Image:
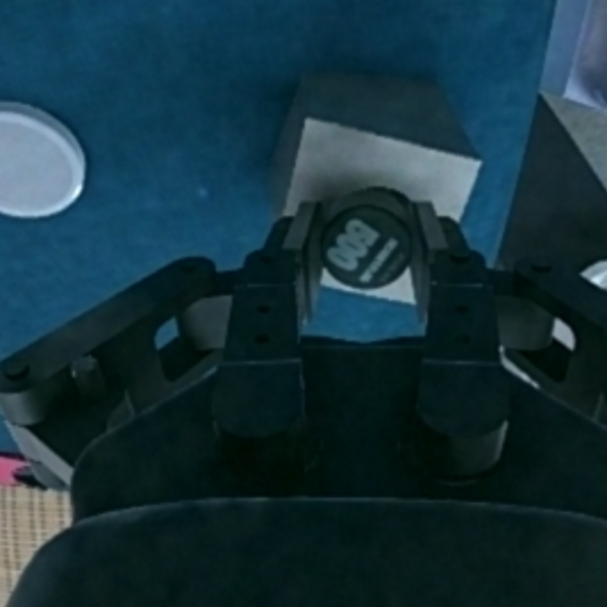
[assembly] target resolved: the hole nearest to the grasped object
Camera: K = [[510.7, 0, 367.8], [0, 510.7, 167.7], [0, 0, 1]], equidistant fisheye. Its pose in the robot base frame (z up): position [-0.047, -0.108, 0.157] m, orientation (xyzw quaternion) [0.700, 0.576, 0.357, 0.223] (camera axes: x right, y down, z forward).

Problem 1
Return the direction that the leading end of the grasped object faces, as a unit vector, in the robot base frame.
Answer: [0.55, 0.16, -0.82]
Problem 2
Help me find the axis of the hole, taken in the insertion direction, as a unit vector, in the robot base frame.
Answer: [0.45, 0.15, -0.88]
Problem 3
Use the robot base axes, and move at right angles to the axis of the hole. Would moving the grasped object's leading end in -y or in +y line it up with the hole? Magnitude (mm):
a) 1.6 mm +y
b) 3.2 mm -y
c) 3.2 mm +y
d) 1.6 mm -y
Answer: c
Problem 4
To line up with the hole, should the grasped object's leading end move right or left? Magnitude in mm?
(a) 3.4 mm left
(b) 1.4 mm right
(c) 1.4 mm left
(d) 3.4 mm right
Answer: d
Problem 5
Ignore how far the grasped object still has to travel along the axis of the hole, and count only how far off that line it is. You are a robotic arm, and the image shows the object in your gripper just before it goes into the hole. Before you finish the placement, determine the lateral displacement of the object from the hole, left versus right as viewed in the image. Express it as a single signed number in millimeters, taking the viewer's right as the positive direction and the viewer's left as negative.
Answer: -3.4 mm
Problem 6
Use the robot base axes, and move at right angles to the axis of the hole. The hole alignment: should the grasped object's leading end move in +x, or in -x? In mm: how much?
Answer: +x, 0.6 mm
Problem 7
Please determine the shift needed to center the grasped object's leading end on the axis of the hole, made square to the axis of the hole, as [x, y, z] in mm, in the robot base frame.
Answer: [0.6, 3.2, 0.9]
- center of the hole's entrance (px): (376, 226)
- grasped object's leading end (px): (366, 230)
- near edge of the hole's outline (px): (374, 186)
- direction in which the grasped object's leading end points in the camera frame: [0.00, -0.28, 0.96]
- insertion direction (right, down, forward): [-0.03, -0.38, 0.92]
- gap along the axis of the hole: 2.7 mm
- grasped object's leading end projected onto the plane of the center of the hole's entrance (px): (366, 226)
